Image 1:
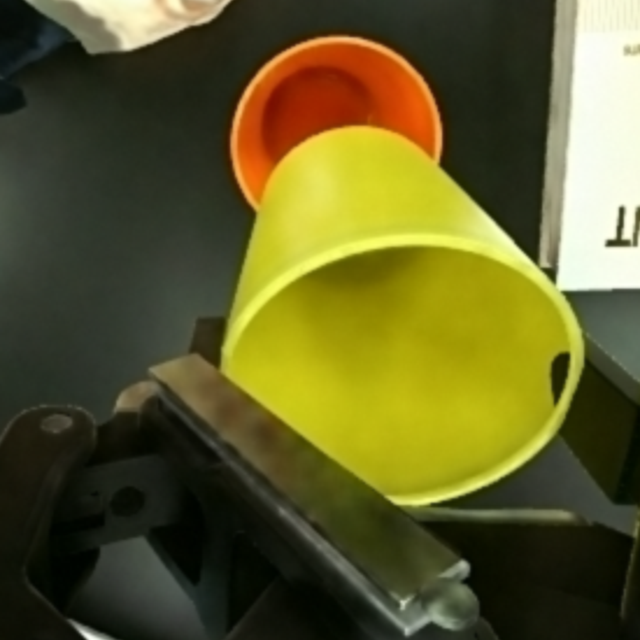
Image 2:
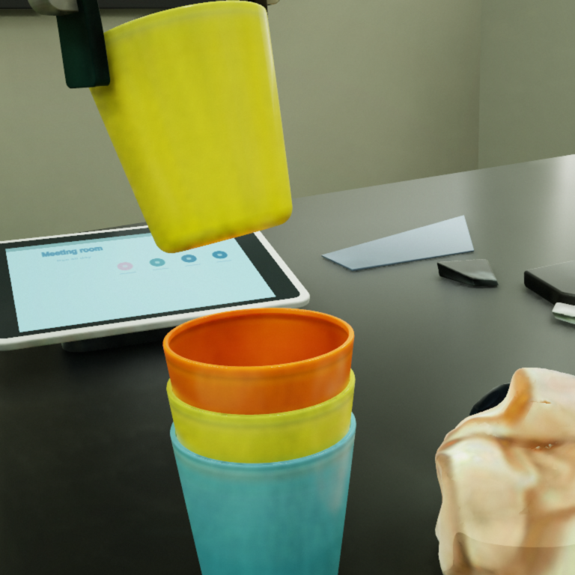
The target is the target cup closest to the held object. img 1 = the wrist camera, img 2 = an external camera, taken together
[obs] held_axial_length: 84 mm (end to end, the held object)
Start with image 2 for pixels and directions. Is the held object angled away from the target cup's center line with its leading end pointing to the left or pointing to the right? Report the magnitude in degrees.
12 degrees right
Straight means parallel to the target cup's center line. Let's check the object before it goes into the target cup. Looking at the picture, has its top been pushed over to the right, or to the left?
Left
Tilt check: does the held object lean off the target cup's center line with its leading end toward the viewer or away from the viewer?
toward
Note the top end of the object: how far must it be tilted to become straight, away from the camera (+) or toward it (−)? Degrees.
-12°
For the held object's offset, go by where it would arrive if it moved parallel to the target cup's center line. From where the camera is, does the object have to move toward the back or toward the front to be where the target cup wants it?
front
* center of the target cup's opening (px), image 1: x=335, y=145
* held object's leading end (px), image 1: x=349, y=203
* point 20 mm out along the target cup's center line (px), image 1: x=341, y=151
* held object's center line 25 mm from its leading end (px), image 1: x=360, y=245
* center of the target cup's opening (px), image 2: x=258, y=334
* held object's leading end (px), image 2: x=227, y=238
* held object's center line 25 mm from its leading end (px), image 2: x=211, y=179
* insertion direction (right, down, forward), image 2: [0.04, 0.96, 0.26]
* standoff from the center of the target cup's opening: 38.3 mm
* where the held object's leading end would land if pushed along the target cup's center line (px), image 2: x=233, y=328
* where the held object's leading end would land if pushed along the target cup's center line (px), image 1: x=337, y=183
